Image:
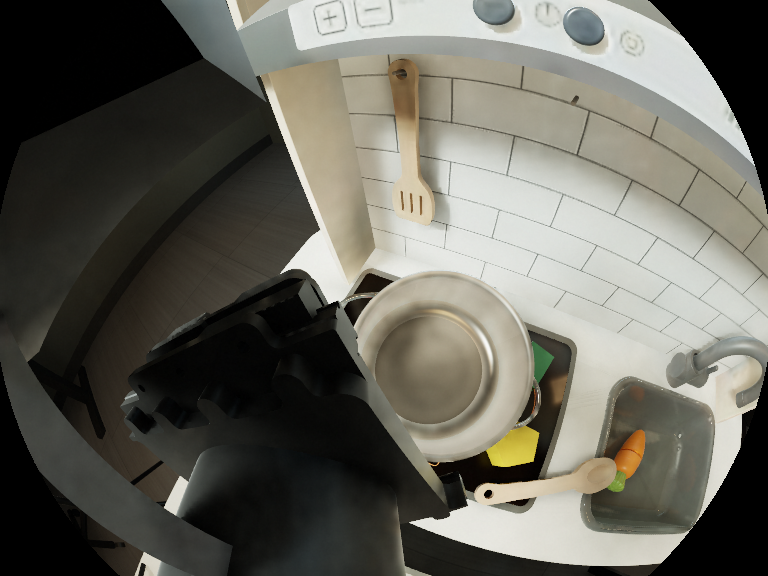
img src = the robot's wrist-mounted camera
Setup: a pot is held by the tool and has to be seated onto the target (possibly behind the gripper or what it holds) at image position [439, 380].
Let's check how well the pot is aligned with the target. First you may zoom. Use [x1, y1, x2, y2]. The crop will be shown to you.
[210, 116, 670, 576]
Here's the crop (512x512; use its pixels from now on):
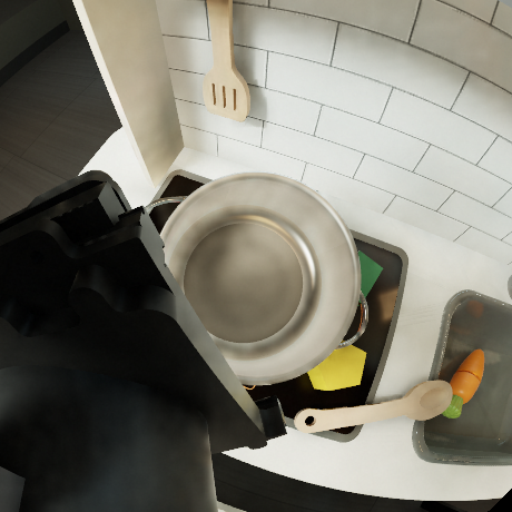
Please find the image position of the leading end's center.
(245, 282)
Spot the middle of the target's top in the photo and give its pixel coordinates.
(255, 294)
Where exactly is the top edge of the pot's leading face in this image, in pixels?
(243, 214)
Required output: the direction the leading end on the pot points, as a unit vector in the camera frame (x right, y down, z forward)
[-0.04, 0.37, 0.93]
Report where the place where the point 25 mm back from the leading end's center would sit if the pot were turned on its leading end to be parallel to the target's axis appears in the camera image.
(247, 270)
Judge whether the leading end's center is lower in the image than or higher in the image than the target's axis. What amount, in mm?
lower, 5.1 mm
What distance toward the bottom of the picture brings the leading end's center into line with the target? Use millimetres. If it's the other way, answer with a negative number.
-5.1
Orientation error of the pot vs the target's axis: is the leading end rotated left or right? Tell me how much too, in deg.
left, 9°
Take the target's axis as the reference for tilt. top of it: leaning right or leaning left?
right
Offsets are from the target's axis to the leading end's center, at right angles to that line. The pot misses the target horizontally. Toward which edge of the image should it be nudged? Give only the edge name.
right
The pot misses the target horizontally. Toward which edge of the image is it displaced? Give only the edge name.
left
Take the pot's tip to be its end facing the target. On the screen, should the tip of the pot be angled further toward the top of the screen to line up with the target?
No
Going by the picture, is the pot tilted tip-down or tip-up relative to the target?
tip-up
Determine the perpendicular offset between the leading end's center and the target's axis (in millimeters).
12.3 mm
